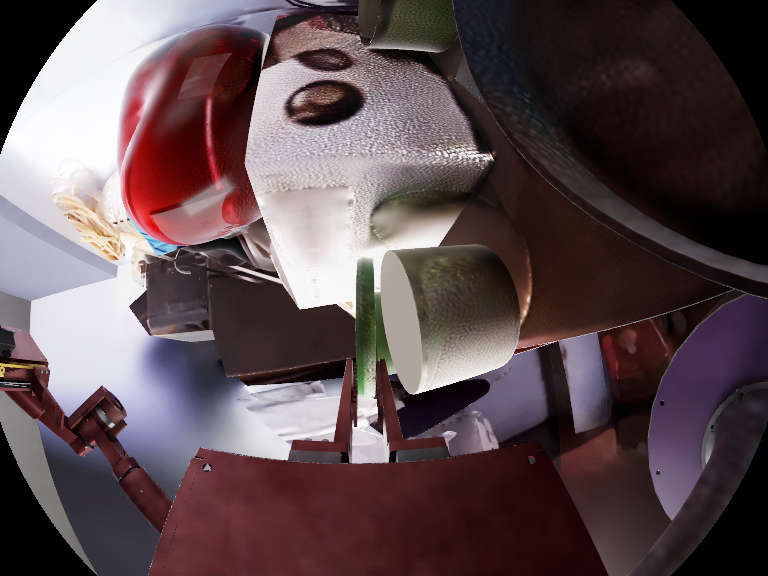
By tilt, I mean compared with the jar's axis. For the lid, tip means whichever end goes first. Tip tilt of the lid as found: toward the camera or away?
As found, the tip is tilted 7° toward the camera.
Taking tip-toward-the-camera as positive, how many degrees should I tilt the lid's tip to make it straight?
-7 degrees
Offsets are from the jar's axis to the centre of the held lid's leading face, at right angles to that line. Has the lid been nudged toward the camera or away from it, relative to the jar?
Away from it
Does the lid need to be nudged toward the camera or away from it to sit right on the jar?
Toward it
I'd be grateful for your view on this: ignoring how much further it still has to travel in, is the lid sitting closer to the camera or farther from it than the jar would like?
farther
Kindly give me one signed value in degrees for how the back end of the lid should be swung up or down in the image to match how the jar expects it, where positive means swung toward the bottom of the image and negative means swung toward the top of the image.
+9°
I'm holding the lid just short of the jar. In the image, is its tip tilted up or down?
Down
